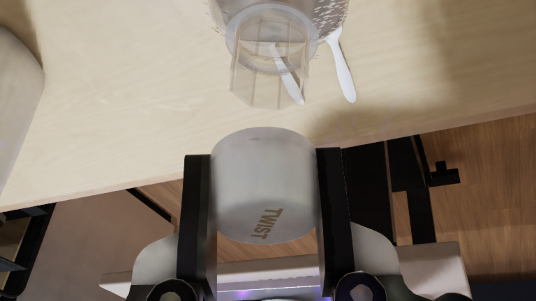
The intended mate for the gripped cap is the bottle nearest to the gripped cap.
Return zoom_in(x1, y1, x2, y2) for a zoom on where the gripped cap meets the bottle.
zoom_in(130, 11, 420, 301)
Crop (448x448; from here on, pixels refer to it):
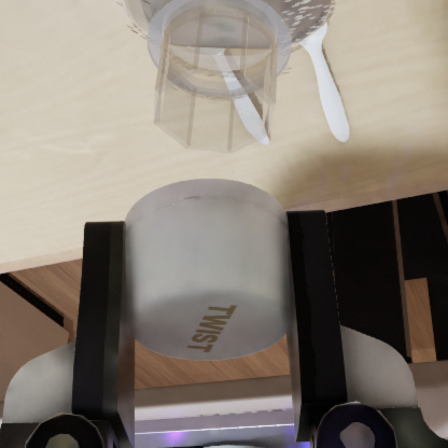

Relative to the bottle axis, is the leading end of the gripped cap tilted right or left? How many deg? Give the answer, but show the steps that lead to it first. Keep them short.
Leading end at [206, 228]
20 mm back along its center line: [208, 320]
If it were straight, that would be at [197, 321]
The difference has a component of 10.7 px right
At about 5.54 px/mm, that's 10.7 / 5.54 = 1.9 mm
Its back end leans asin(1.9 / 20) = 5° that way, so its leading end points left
=> left, 5°

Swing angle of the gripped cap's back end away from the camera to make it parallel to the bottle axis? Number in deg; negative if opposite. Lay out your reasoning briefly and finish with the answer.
Leading end at [206, 228]
20 mm back along its center line: [208, 320]
If it were straight, that would be at [197, 321]
The difference has a component of 1.2 px towards the camera
At about 2.41 px/mm, that's 1.2 / 2.41 = 0.5 mm
Its back end leans asin(0.5 / 20) = 1° that way, so its leading end points away from the camera
=> 1

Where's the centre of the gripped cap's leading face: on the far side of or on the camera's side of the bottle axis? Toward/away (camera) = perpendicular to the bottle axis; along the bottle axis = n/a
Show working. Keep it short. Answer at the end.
Leading end at [206, 228], bottle at [213, 113]
Gap along the axis ≈ 25.4 mm
Pushed straight on, it lands at [214, 130]
Its miss has a component of 16.5 px away from the camera
Scale that way ≈ 3.13 px/mm
Offset = 16.5 / 3.13 = 5.3 mm
=> far side

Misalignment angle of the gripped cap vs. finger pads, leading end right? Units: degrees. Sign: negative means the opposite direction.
0

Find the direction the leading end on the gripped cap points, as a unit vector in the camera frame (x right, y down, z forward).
[-0.03, -0.82, 0.58]

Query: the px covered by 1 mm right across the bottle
4.8
